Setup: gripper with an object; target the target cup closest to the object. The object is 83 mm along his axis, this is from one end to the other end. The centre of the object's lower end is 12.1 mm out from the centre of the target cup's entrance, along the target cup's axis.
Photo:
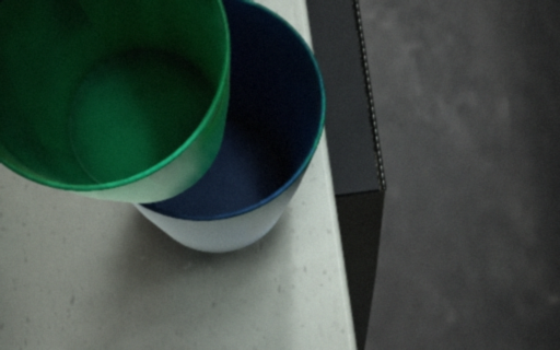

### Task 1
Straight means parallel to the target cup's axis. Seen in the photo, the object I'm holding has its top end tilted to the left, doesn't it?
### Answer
Yes
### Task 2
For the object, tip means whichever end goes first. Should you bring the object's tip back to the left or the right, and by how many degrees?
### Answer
The left, 7°
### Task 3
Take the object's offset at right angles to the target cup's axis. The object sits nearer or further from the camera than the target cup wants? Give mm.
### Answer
Nearer, 7.3 mm.
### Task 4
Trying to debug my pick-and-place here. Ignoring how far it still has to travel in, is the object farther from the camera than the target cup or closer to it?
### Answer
Closer
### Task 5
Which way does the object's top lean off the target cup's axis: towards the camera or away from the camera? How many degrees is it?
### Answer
Towards, 5°
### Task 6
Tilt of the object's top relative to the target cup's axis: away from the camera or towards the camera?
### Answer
Towards
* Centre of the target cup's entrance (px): (204, 104)
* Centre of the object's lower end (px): (144, 124)
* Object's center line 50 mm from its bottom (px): (113, 83)
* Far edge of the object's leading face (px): (128, 48)
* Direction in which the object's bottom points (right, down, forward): [0.12, 0.22, 0.97]
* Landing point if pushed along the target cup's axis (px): (147, 137)
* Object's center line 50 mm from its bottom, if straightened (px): (130, 66)
